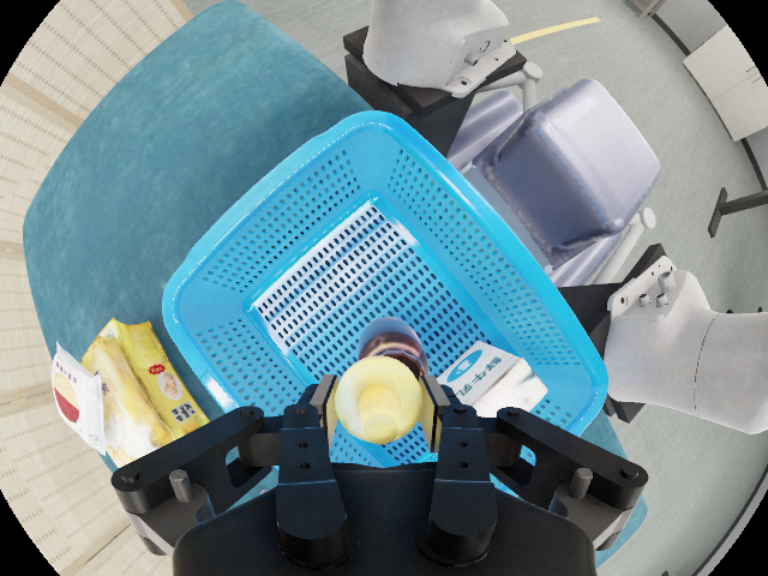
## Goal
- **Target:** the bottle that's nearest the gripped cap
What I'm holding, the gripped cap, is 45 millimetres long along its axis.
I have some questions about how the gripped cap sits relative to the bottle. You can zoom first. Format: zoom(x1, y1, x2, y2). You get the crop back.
zoom(280, 320, 460, 500)
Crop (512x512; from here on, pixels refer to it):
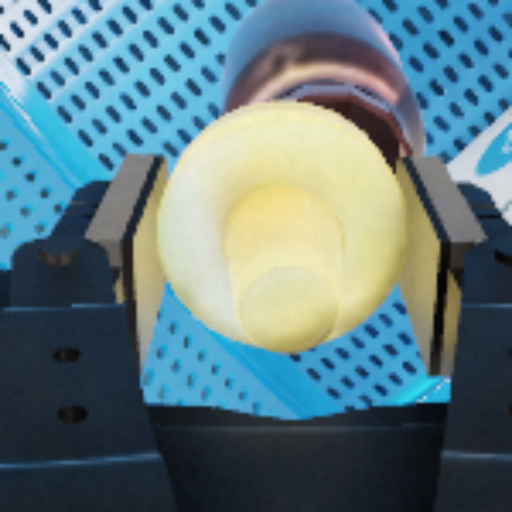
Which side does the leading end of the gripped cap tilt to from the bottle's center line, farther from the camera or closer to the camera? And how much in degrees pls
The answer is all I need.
farther, 2.2°
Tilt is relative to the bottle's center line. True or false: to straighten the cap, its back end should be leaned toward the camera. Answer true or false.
false
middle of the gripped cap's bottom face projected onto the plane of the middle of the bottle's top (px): (282, 176)
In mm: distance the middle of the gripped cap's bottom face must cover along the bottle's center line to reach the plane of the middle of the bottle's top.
Can't tell exactly from this far: probably 17 to 35 mm. A closer look would help.
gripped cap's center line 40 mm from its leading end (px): (287, 297)
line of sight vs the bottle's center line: 16.1°
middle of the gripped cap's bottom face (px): (281, 213)
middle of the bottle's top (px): (330, 174)
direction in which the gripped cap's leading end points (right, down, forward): [-0.04, 0.08, 1.00]
